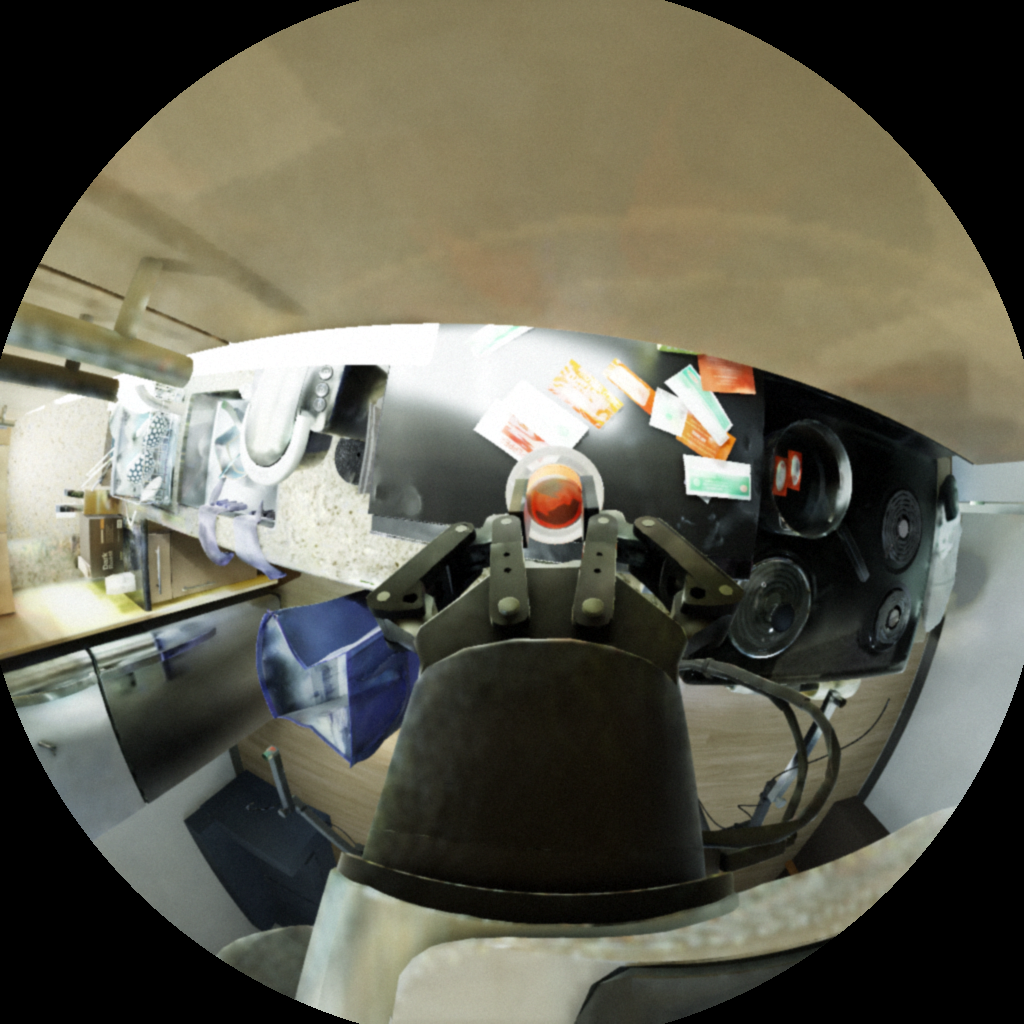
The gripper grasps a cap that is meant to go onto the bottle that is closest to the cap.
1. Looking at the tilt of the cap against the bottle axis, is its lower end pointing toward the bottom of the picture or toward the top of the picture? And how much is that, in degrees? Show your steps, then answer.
Lower end at (554, 490)
10 mm back along its center line: (554, 497)
If it were straight, that would be at (554, 490)
The difference has a component of 7.8 px toward the bottom of the picture
At about 2.01 px/mm, that's 7.8 / 2.01 = 3.9 mm
Its top leans asin(3.9 / 10) = 23° that way, so its lower end points toward the top of the picture
So: 23° up
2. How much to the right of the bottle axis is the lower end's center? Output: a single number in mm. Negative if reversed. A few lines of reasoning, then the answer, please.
Lower end at (554, 490), bottle at (554, 492)
Gap along the axis ≈ 13.6 mm
Pushed straight on, it lands at (555, 491)
Its miss has a component of 1.0 px to the right
Scale that way ≈ 1.78 px/mm
Offset = 1.0 / 1.78 = 0.6 mm
So: +0.6
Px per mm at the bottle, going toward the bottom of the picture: 1.8
